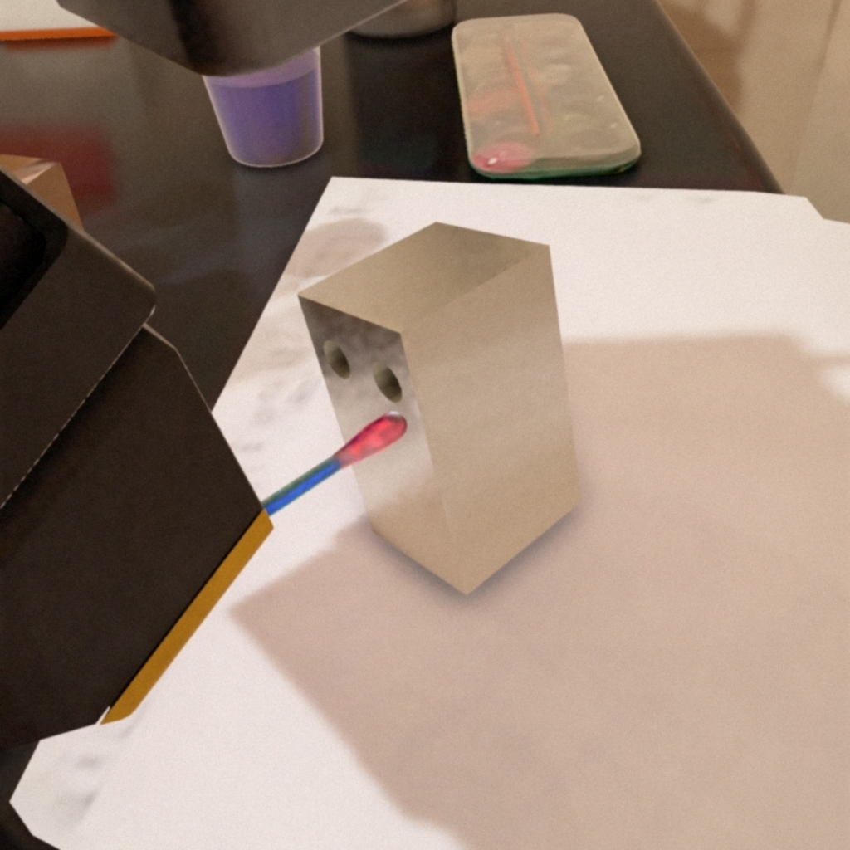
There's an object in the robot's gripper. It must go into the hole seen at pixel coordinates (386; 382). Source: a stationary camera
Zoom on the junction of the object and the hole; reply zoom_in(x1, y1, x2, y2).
zoom_in(260, 290, 510, 540)
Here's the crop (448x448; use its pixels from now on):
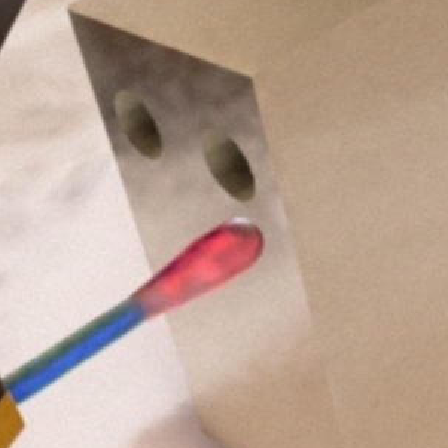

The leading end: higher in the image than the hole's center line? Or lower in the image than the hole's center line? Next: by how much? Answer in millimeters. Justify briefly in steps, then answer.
Leading end at (258, 230), hole at (227, 165)
Gap along the axis ≈ 2.1 mm
Pushed straight in, it lands at (271, 222)
Its miss has a component of 71.2 px toward the bottom of the picture
Scale that way ≈ 8.57 px/mm
Offset = 71.2 / 8.57 = 8.3 mm
So: 8.3 mm lower

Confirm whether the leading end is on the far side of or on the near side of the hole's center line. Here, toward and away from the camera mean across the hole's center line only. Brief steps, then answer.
Leading end at (258, 230), hole at (227, 165)
Gap along the axis ≈ 2.1 mm
Pushed straight in, it lands at (271, 222)
Its miss has a component of 6.5 px to the near side
Scale that way ≈ 3.88 px/mm
Offset = 6.5 / 3.88 = 1.7 mm
So: Near side
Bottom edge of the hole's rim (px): (250, 200)
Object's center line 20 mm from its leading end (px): (121, 320)
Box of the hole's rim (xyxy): [201, 128, 254, 202]
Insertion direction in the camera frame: [0.74, -0.49, 0.46]
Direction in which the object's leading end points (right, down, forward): [0.74, -0.49, 0.47]
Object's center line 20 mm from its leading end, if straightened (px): (120, 319)
